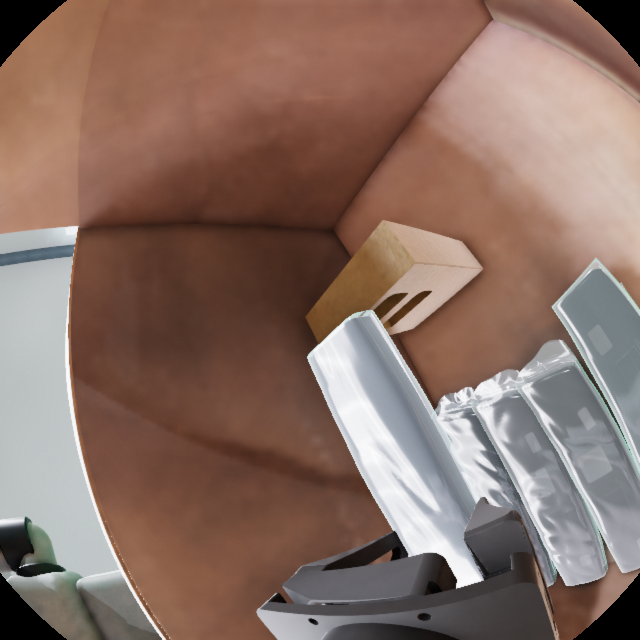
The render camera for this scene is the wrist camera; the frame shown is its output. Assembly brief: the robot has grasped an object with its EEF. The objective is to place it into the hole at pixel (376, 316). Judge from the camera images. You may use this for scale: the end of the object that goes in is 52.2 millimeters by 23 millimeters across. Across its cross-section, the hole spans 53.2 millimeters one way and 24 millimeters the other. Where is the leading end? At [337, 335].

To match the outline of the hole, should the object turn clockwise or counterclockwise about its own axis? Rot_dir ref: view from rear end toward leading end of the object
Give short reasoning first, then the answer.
Across its leading end, its midline runs from [314, 355] to [364, 310]
Matched to the hole, that would run from [317, 354] to [361, 310]
So it's rolled about 5° clockwise
Answer: counterclockwise

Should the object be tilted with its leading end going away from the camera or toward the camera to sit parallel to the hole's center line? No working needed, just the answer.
away

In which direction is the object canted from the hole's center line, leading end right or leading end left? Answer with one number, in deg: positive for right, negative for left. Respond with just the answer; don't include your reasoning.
-1

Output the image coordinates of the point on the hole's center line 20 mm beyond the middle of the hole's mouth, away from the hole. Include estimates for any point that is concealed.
[390, 340]

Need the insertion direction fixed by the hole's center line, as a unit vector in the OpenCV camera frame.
[-0.43, -0.82, 0.36]

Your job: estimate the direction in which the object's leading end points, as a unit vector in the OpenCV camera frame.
[-0.46, -0.82, 0.34]

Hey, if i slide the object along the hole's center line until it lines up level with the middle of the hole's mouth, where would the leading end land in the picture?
[333, 327]

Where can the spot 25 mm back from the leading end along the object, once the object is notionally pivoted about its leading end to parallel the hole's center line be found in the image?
[356, 371]
